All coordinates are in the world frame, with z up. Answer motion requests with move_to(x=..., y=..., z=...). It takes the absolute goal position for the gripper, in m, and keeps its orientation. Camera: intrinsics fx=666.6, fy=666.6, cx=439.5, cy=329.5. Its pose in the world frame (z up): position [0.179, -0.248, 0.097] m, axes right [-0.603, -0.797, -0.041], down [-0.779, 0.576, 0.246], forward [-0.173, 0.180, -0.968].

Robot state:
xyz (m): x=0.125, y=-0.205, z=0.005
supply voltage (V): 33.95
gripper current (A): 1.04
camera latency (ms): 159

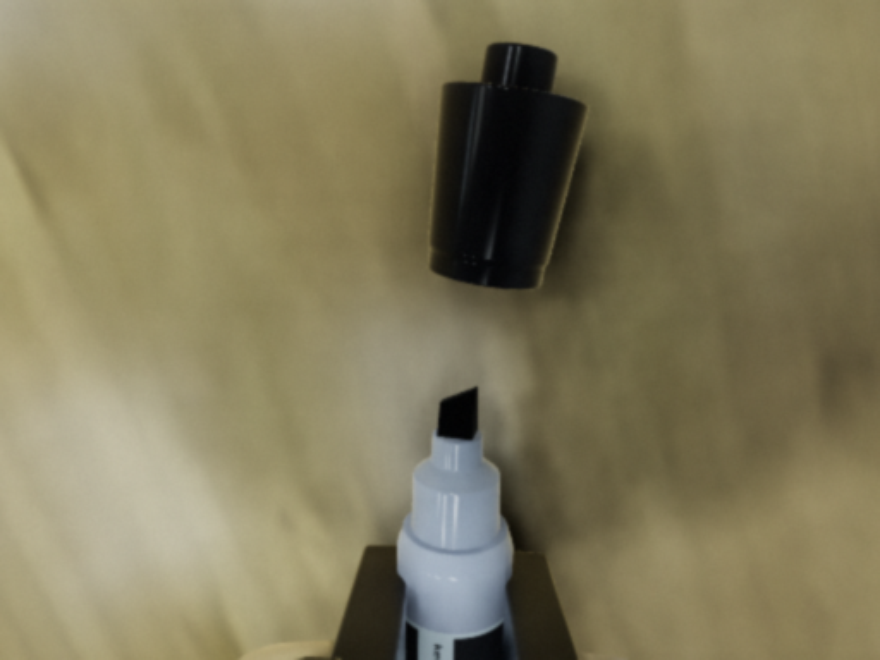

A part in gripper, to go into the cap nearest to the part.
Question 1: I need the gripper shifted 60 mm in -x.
move_to(x=0.065, y=-0.205, z=0.005)
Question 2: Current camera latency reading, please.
159 ms
